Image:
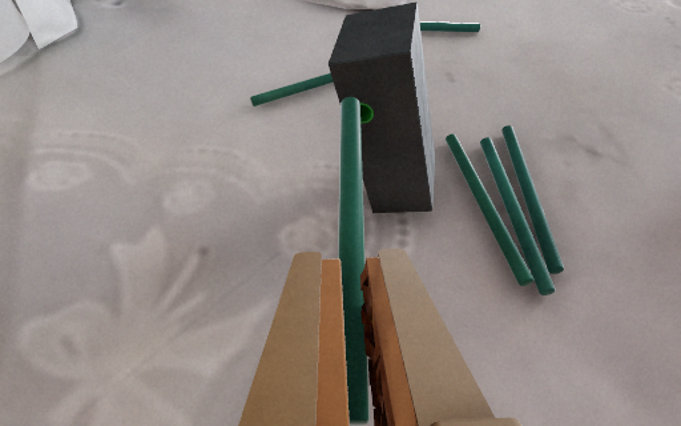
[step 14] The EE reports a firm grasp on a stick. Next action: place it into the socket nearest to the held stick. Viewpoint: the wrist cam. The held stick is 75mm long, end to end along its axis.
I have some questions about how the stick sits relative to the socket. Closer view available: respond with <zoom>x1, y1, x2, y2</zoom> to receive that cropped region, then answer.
<zoom>230, 0, 440, 210</zoom>
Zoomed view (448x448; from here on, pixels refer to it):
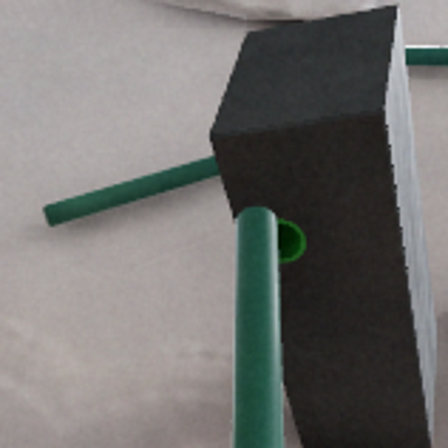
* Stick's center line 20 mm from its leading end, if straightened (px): (226, 331)
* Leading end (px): (256, 221)
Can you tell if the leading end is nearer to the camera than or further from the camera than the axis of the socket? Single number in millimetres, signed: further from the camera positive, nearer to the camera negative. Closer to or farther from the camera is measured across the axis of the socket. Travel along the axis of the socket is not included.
-12.1
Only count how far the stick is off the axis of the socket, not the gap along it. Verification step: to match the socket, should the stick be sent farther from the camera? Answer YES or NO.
YES
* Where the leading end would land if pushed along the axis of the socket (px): (272, 161)
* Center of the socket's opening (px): (280, 241)
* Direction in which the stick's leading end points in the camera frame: [0.01, -0.79, 0.62]
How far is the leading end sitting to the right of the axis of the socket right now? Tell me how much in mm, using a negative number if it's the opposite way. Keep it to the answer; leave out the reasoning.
-3.7
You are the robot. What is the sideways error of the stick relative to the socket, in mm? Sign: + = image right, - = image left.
-3.7 mm
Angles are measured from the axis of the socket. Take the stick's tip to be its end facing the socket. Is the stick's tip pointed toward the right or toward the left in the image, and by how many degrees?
Toward the left, 10°
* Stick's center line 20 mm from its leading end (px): (257, 337)
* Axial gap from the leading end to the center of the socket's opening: 13.3 mm
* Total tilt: 10°
